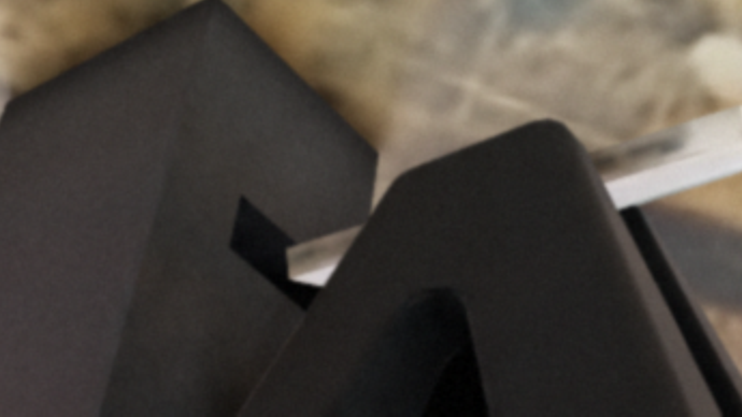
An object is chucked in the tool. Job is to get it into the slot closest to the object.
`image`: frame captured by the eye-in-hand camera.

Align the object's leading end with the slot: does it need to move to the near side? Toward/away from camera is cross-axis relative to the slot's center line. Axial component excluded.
No
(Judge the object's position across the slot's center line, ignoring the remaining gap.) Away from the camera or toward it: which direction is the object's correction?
Away from the camera.
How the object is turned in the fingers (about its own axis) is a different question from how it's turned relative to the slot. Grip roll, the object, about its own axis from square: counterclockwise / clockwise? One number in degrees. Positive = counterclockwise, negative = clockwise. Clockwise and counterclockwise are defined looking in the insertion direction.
24
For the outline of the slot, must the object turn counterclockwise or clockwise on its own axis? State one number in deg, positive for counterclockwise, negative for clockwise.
-25
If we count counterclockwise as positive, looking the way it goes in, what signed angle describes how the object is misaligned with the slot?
25°
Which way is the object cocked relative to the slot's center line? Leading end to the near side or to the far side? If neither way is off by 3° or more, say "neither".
neither
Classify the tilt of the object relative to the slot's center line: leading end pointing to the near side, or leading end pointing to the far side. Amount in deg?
1° to the far side
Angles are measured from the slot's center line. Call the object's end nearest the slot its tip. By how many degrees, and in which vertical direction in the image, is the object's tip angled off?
2° up
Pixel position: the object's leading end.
(324, 273)
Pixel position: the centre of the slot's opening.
(283, 262)
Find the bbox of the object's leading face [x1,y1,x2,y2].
[286, 248, 361, 296]
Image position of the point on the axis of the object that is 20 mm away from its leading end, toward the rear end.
(543, 202)
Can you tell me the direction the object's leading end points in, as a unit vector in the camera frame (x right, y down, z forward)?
[-0.80, 0.34, 0.50]
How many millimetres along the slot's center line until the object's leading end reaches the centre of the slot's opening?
4 mm
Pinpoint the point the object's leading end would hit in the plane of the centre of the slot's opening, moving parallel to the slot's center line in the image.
(283, 288)
